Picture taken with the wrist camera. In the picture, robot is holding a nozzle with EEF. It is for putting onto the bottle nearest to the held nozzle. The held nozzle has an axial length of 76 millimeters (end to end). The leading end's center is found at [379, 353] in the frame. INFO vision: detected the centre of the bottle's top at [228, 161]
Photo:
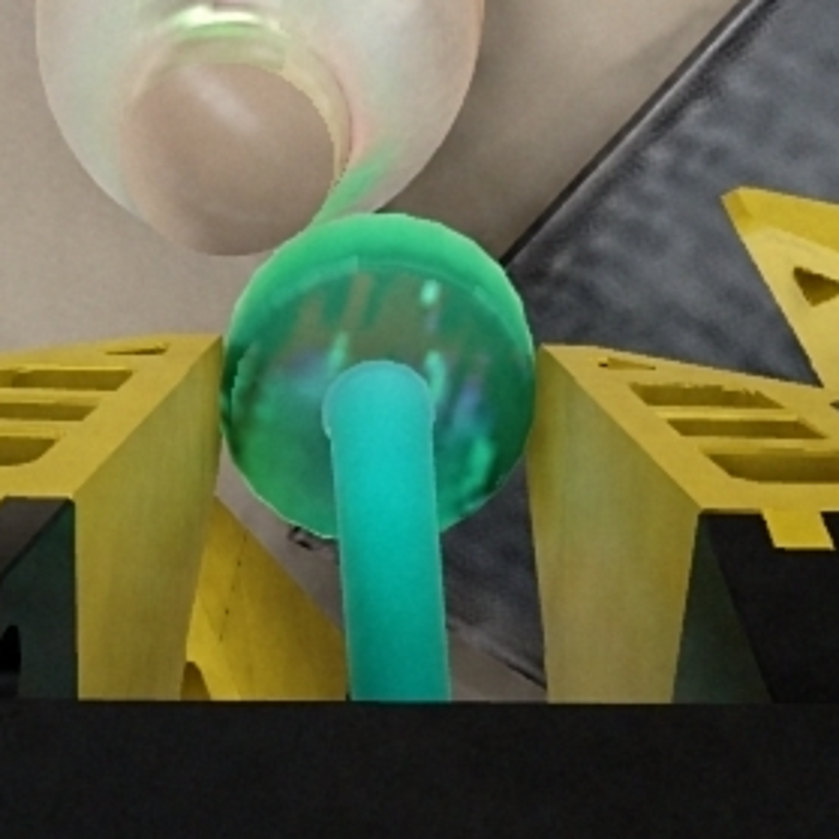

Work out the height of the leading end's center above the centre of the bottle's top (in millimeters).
19.4 mm
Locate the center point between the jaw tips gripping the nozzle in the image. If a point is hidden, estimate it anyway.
[378, 396]
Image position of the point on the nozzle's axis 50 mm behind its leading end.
[377, 655]
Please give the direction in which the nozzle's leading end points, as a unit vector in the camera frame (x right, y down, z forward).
[-0.09, -0.23, 0.97]
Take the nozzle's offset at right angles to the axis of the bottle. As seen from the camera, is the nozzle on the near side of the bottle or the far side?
far
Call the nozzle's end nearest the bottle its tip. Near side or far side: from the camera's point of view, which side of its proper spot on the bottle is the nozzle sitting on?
Far side
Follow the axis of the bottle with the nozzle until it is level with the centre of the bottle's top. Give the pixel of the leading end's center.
[378, 267]
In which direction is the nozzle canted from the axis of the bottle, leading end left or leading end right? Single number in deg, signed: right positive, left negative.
1
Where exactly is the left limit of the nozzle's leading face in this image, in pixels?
[225, 342]
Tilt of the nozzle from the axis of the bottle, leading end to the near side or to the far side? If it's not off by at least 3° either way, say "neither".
Far side
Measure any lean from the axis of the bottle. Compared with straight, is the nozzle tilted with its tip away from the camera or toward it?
It's tilted with its tip away from the camera.
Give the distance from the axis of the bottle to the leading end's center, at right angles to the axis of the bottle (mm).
21.8 mm
